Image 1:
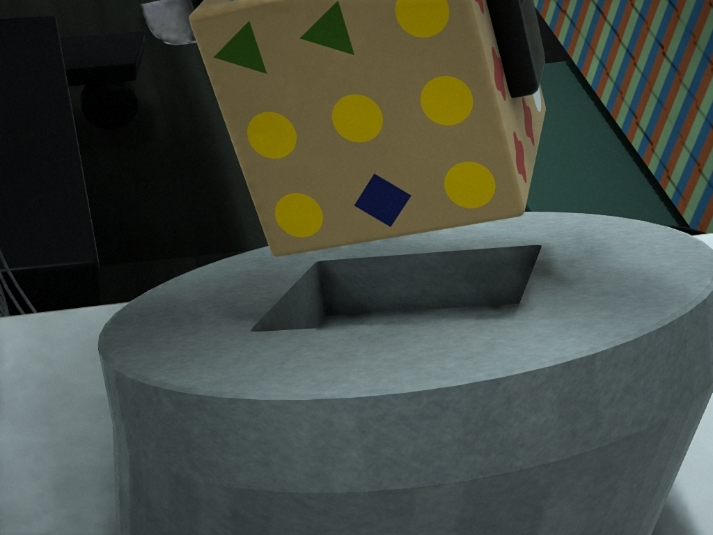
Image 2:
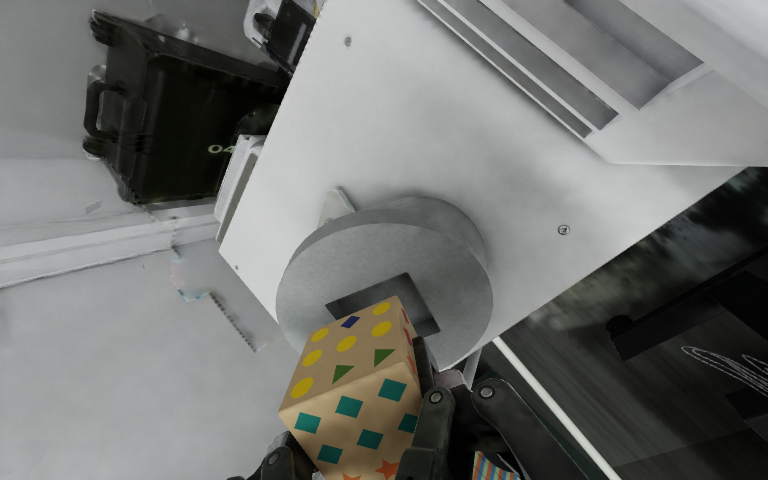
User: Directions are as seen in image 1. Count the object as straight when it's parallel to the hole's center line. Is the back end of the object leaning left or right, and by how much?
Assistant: Left, 9°

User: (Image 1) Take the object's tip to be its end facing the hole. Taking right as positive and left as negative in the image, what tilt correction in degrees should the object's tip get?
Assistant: -9°

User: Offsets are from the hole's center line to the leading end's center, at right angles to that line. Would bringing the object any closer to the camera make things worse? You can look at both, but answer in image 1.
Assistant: Yes

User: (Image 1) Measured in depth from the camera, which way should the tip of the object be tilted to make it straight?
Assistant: Toward the camera

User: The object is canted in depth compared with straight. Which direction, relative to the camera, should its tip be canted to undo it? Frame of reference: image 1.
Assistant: Toward the camera

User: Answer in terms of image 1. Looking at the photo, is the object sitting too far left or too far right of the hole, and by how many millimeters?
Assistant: Too far right, 5.9 mm
